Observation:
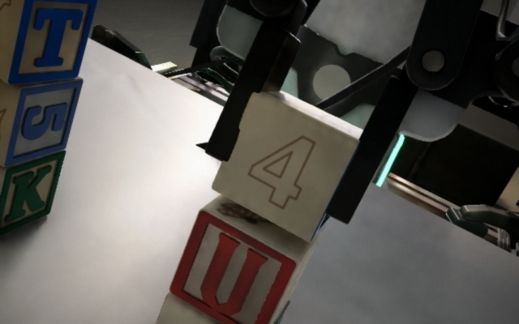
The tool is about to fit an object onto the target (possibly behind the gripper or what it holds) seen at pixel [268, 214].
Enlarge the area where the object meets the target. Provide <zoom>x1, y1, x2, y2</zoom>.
<zoom>130, 20, 400, 290</zoom>
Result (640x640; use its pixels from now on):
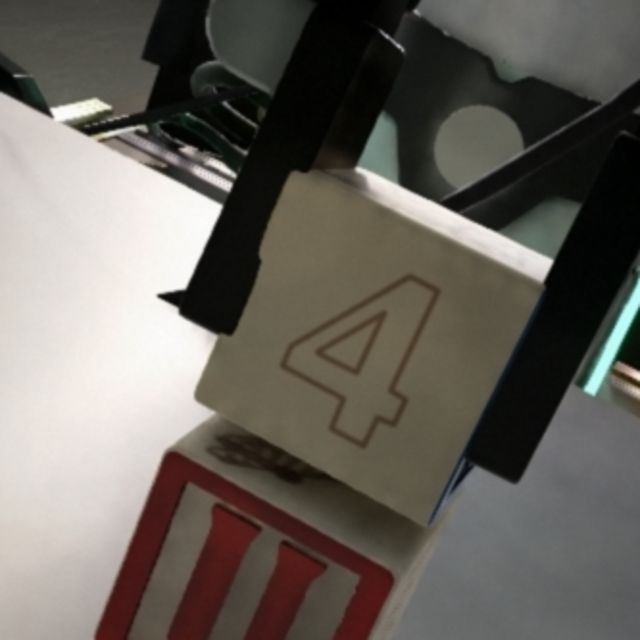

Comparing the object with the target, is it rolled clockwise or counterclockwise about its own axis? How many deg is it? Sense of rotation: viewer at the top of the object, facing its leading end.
Clockwise, 1°

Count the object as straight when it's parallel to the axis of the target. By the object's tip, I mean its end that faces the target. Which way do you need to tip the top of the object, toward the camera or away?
toward

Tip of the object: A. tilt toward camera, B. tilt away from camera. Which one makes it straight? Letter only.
B

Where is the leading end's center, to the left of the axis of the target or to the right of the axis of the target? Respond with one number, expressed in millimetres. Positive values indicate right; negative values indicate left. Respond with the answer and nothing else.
+0.4

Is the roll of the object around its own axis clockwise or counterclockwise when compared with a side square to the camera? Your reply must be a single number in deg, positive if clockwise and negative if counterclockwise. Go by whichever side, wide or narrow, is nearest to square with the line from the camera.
+10

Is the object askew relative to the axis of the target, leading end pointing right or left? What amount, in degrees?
Left, 1°

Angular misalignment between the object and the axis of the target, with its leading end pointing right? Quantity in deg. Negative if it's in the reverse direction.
-1

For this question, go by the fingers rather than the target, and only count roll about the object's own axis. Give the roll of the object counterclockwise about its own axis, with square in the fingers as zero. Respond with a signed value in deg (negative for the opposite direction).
-2

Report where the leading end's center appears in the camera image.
(340, 442)

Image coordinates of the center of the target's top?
(328, 460)

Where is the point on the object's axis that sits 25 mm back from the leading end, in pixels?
(429, 252)

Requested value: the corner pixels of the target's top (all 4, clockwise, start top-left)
(165, 442), (269, 367), (471, 475), (402, 574)

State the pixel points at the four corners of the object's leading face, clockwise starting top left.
(187, 402), (270, 369), (474, 477), (426, 533)

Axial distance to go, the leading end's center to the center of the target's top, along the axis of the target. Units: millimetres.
2.8 mm

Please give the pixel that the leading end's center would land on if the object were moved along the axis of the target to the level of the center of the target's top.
(331, 462)

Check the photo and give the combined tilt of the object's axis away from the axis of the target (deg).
9°

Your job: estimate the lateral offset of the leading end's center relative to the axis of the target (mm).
0.4 mm
